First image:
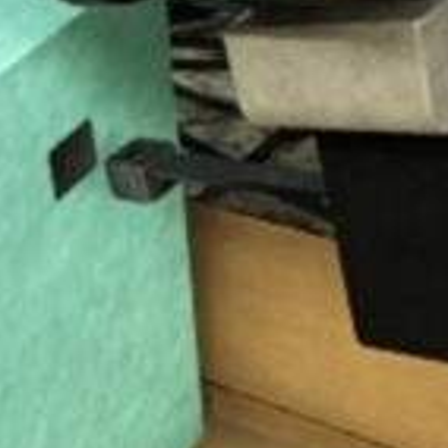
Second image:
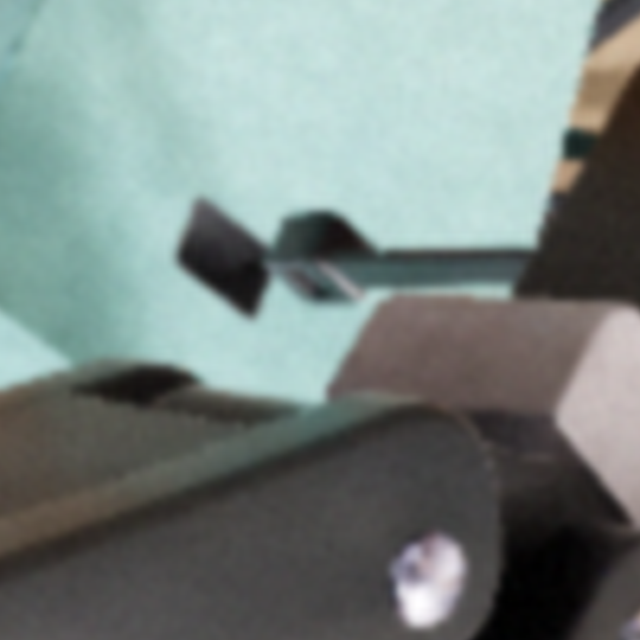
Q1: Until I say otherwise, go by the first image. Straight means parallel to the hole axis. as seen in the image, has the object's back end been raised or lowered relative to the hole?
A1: it's been raised.
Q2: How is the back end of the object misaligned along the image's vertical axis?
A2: Tilted up
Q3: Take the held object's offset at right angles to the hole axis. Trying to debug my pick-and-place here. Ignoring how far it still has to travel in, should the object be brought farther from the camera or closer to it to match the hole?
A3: Farther
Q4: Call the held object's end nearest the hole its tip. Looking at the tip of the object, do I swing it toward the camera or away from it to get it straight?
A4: Toward
